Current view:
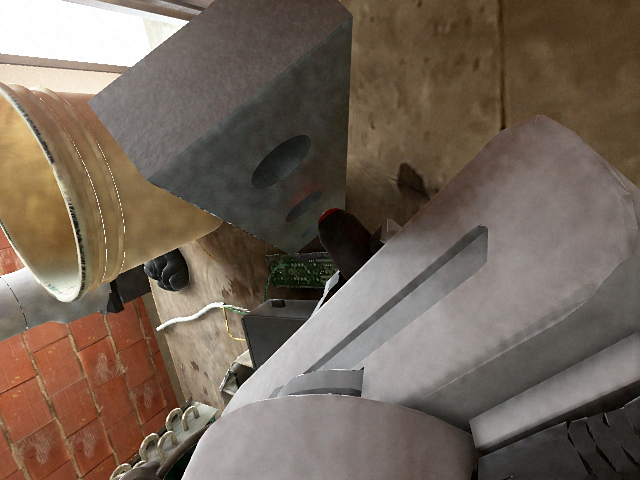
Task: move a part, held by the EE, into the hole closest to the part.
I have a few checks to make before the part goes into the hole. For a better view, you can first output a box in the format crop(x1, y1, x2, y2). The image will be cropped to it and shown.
crop(270, 120, 430, 280)
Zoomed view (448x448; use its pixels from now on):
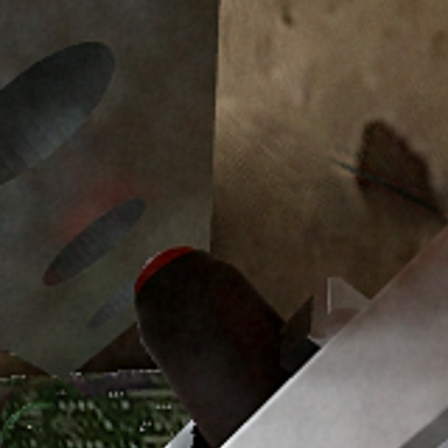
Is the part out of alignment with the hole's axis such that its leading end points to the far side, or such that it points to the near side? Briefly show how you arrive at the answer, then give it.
If it were straight, the part would be seen about 79° from end-on
It's seen about 65° from end-on
Its back end leans 79 - 65 = 14° to the near side, so its leading end points to the far side
So: far side
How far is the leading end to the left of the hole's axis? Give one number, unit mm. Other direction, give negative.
-7.8
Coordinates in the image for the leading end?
(157, 261)
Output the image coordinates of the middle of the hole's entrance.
(95, 242)
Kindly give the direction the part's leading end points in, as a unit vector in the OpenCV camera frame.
[-0.54, -0.75, 0.37]
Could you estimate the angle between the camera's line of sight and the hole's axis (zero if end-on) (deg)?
76°
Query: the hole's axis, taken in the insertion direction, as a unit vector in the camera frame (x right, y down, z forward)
[-0.63, -0.76, 0.14]
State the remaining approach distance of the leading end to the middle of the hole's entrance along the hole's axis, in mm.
13.1 mm
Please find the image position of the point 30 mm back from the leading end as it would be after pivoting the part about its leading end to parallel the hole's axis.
(246, 367)
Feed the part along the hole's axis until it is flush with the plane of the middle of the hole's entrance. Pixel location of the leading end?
(119, 216)
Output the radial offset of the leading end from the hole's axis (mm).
8.6 mm
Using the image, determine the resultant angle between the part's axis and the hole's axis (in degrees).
14°
